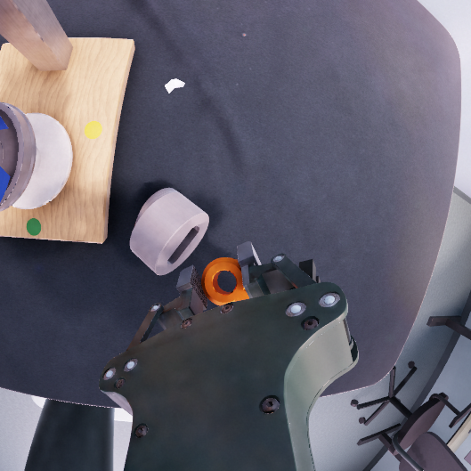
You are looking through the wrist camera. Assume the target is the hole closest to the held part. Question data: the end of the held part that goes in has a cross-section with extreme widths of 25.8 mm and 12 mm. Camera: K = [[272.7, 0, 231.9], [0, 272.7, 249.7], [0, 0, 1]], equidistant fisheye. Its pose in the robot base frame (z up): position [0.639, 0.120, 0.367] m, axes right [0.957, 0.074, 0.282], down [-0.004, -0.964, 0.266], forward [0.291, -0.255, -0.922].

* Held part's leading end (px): (207, 266)
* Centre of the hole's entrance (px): (183, 245)
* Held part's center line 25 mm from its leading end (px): (244, 295)
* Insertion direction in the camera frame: [-0.77, -0.61, 0.17]
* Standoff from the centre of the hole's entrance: 19.0 mm
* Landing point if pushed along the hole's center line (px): (182, 245)
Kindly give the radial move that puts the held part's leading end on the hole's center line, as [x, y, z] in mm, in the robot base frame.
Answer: [0.7, -0.4, -1.3]
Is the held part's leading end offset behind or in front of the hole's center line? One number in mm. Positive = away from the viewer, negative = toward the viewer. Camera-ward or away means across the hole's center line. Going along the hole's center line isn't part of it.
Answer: -1.5
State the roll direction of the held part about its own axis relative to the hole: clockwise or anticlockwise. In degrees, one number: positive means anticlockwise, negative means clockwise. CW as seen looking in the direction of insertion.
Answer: 3
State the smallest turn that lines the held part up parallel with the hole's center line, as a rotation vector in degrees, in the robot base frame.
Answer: [0, -1, -1]
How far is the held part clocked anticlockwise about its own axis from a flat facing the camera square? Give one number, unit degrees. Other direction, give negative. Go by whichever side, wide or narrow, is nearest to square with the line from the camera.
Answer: 11
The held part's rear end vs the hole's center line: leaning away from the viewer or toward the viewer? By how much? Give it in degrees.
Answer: Away, 1 deg
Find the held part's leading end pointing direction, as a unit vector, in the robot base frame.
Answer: [-0.70, 0.48, -0.53]
